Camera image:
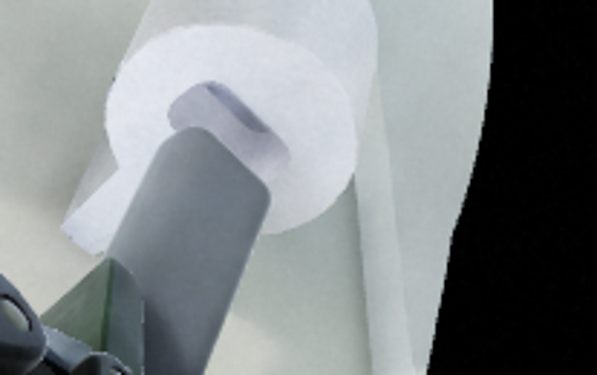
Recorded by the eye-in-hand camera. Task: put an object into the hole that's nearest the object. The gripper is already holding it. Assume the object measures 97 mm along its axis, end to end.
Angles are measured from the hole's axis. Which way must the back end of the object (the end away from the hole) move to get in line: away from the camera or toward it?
Toward it
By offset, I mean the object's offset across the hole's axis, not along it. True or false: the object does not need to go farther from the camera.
False
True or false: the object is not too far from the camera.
True
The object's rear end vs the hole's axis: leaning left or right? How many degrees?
Left, 4 deg
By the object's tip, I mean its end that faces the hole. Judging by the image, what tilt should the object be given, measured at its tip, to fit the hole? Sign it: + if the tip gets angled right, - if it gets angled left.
-4°
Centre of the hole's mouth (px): (228, 136)
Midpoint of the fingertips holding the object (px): (142, 369)
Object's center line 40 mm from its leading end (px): (151, 316)
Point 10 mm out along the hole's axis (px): (219, 165)
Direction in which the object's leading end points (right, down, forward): [0.34, -0.68, 0.65]
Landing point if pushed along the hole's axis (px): (231, 130)
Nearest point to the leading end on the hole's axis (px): (218, 168)
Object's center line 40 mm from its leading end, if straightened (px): (176, 299)
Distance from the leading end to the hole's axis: 2 mm
